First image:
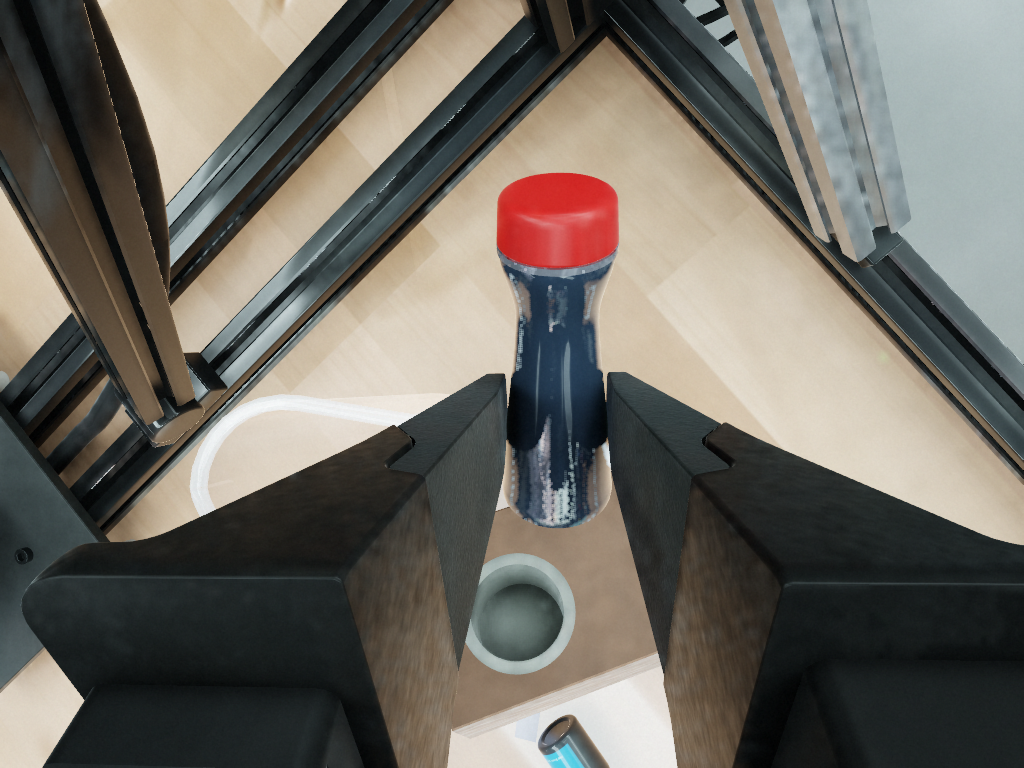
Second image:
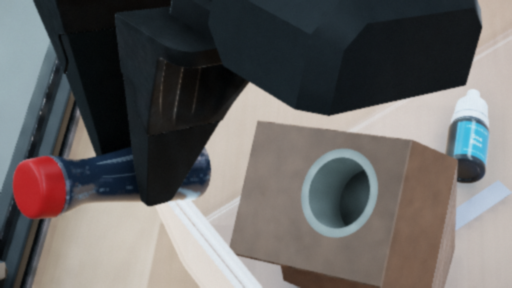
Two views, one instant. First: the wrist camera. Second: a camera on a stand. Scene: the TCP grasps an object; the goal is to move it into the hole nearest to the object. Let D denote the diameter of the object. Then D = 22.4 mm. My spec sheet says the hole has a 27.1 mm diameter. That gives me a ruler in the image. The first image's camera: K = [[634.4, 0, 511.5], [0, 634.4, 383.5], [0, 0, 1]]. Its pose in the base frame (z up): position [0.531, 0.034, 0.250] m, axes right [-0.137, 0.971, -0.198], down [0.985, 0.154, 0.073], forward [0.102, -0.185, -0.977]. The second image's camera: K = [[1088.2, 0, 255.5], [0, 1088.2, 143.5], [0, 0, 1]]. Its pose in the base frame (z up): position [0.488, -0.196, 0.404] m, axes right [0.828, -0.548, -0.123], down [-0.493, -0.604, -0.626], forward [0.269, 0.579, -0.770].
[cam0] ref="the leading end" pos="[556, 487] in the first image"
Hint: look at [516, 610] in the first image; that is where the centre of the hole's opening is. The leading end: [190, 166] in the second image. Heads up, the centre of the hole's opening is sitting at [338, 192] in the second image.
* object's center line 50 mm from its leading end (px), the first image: [557, 270]
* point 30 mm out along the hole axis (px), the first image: [508, 583]
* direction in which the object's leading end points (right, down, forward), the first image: [0.04, 0.79, 0.61]
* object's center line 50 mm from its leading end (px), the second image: [63, 184]
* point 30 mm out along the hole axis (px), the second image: [293, 177]
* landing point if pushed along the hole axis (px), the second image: [302, 200]
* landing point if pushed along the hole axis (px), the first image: [560, 576]
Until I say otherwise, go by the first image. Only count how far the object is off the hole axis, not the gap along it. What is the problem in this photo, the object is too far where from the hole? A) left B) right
B
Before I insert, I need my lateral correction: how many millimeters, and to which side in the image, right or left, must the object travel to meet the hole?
13.0 mm, left
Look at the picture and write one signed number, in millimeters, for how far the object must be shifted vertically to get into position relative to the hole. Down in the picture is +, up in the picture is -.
+9.7 mm
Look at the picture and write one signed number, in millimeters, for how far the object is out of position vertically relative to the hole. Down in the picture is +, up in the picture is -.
-9.7 mm
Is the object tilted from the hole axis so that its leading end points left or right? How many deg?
left, 1.7°
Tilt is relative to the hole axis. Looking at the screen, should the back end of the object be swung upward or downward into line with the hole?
downward
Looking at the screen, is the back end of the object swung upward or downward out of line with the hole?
upward
